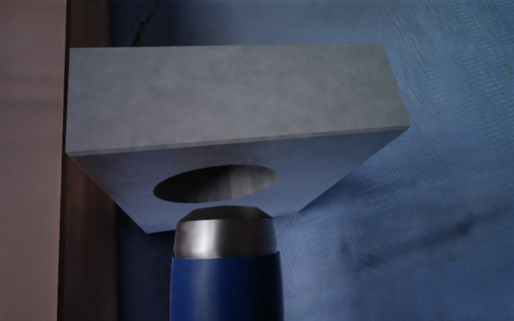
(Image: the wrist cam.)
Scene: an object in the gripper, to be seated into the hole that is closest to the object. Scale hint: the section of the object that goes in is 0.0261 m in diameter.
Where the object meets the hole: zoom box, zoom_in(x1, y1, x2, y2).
zoom_in(60, 51, 330, 321)
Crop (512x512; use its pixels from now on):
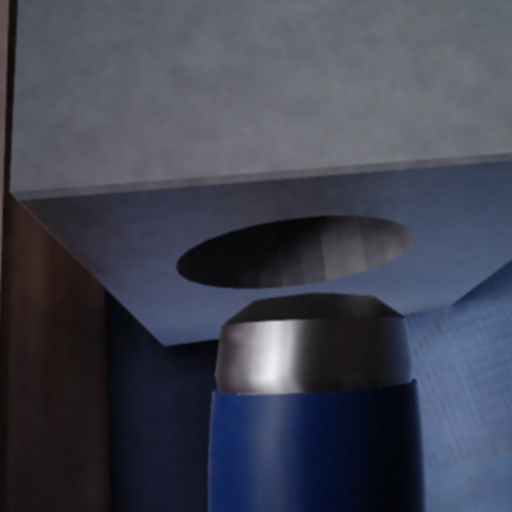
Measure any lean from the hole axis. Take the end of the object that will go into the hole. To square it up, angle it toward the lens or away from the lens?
Away from the lens
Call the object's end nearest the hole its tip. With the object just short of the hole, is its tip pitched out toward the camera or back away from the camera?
Out toward the camera
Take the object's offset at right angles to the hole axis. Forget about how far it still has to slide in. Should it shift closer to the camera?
Yes
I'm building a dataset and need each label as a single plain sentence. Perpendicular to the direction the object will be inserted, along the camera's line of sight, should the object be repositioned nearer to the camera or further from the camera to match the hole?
It should be repositioned nearer to the camera.
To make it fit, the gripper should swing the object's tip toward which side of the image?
Left
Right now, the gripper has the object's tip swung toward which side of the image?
Right
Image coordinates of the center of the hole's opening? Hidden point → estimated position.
(298, 257)
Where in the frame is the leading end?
(314, 292)
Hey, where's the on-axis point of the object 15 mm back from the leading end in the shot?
(317, 408)
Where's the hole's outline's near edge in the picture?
(292, 218)
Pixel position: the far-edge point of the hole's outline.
(303, 284)
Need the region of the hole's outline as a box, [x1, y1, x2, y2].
[175, 215, 413, 288]
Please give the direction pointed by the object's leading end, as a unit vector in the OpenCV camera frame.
[-0.04, -0.98, 0.21]
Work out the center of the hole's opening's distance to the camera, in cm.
8.2 cm
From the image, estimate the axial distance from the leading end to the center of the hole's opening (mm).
5
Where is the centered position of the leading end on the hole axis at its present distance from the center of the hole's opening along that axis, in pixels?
(303, 291)
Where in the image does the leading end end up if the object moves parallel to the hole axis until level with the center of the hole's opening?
(310, 259)
